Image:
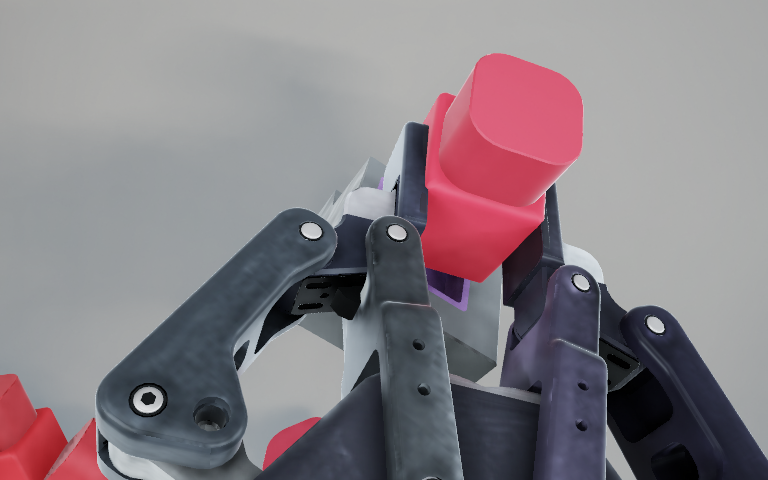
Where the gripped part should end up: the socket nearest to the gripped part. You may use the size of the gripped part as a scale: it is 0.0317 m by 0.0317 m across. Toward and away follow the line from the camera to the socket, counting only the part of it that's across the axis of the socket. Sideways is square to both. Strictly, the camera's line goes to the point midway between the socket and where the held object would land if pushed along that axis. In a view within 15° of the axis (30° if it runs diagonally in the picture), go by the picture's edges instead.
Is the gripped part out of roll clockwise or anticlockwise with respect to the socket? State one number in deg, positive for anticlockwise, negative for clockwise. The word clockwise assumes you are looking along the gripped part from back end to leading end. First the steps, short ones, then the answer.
Across its leading end, its midline runs from x=389, y=208 to x=487, y=238
Matched to the socket, that would run from x=391, y=201 to x=486, y=245
So it's rolled about 10° anticlockwise
Answer: +10
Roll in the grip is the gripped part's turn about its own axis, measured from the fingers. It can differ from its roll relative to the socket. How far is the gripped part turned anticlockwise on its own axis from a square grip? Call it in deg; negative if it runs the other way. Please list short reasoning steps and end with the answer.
Across its leading end, its midline runs from x=389, y=208 to x=487, y=238
Square in the fingers, that would run from x=389, y=209 to x=487, y=237
So it's rolled about 1° clockwise
Answer: -1
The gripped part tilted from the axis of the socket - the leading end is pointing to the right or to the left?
Right
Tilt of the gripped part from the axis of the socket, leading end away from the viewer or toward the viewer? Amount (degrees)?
Away, 22°
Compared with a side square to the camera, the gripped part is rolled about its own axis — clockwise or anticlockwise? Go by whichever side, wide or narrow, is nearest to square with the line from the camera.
Anticlockwise
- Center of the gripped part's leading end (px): x=439, y=223
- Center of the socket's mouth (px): x=422, y=240
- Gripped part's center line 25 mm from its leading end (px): x=472, y=180
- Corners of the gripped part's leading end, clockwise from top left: x=397, y=165, x=492, y=195, x=483, y=284, x=380, y=254
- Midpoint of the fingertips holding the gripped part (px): x=467, y=165
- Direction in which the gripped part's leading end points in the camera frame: [-0.29, 0.44, 0.85]
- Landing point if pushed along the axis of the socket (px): x=423, y=240
